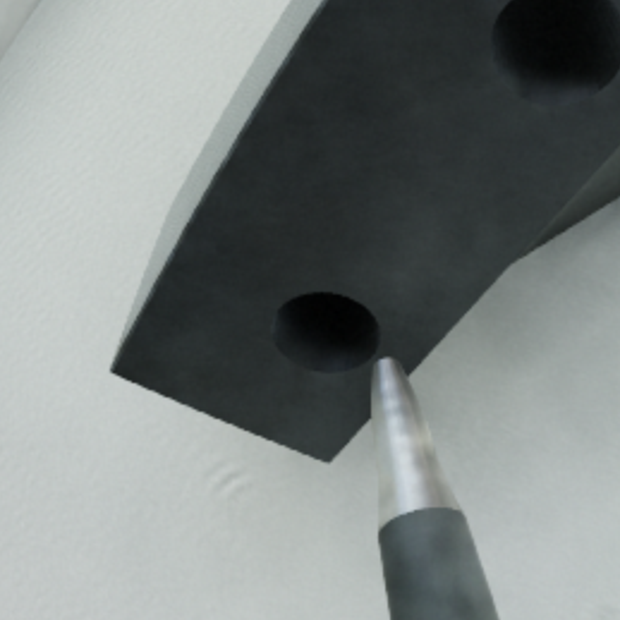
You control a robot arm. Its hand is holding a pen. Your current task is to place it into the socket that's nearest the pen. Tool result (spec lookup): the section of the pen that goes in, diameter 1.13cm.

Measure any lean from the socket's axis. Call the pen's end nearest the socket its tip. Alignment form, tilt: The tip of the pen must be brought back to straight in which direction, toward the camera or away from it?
The tip must be brought back 5° away from the camera.
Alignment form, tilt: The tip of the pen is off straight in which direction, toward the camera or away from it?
The tip is off straight by 5° toward the camera.
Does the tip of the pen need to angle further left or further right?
Further right
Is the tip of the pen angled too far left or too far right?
Too far left
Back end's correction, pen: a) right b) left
b
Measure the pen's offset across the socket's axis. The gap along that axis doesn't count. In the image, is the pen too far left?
No
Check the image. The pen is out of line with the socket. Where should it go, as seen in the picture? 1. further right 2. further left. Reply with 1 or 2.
2
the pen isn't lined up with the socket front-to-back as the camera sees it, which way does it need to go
back, away from the camera
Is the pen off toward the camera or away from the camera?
toward the camera
